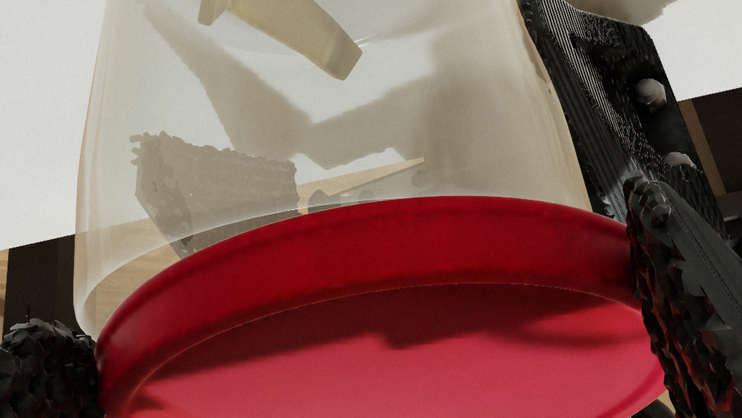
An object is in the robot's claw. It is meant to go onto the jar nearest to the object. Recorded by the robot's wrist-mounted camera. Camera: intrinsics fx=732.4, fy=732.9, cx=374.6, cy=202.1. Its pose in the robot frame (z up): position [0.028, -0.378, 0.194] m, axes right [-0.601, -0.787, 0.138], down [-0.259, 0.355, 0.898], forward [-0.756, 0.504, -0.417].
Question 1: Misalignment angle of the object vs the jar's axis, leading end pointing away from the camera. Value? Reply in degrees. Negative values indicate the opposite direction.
10

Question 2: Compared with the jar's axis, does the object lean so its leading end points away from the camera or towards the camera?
away

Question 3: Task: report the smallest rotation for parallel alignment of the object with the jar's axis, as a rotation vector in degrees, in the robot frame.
[-5, -9, 0]

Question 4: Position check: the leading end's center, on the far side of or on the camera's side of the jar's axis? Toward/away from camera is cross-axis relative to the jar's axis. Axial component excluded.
far side

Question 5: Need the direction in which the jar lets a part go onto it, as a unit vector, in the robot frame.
[0.00, 0.00, -1.00]

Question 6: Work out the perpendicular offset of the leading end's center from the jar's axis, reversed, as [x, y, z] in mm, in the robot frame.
[4.8, 5.0, 0.0]

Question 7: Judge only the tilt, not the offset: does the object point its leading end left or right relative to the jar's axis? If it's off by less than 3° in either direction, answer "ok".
ok

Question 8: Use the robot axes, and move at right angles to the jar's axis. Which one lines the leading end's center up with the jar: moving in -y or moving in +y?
+y

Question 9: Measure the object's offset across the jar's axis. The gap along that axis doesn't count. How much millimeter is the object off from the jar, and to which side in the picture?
6.8 mm to the right

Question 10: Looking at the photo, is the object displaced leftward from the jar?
No

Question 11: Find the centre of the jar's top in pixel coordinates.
[346, 307]

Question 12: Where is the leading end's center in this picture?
[392, 358]

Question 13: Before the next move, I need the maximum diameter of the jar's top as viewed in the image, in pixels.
528 px

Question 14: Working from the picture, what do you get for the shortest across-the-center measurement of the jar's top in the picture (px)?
164 px

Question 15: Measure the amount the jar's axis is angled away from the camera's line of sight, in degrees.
73°

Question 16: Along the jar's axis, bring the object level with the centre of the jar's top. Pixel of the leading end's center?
[384, 303]

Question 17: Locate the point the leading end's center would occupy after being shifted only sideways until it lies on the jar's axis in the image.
[353, 363]
